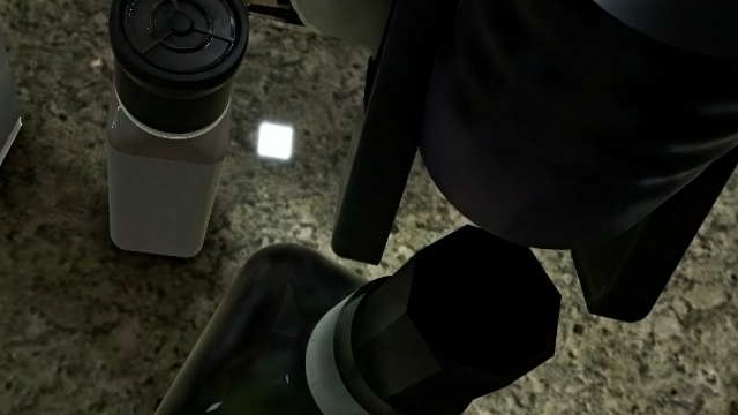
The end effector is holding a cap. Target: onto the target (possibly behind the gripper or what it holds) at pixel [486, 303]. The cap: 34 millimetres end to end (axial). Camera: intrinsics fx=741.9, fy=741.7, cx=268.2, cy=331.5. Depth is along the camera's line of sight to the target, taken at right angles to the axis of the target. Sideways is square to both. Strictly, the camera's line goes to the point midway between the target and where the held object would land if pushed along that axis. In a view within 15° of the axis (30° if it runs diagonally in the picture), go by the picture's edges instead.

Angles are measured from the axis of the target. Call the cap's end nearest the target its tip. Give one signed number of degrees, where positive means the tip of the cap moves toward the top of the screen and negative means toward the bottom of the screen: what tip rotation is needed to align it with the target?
6

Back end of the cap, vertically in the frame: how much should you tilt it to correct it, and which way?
6°, down

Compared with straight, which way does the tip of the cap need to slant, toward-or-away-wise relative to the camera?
Toward the camera
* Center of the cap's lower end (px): (542, 130)
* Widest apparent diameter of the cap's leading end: 261 px
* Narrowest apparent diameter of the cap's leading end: 220 px
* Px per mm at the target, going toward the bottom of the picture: 6.7
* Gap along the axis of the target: 27.0 mm
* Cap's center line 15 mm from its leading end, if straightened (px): (622, 54)
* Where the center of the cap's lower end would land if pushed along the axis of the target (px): (449, 220)
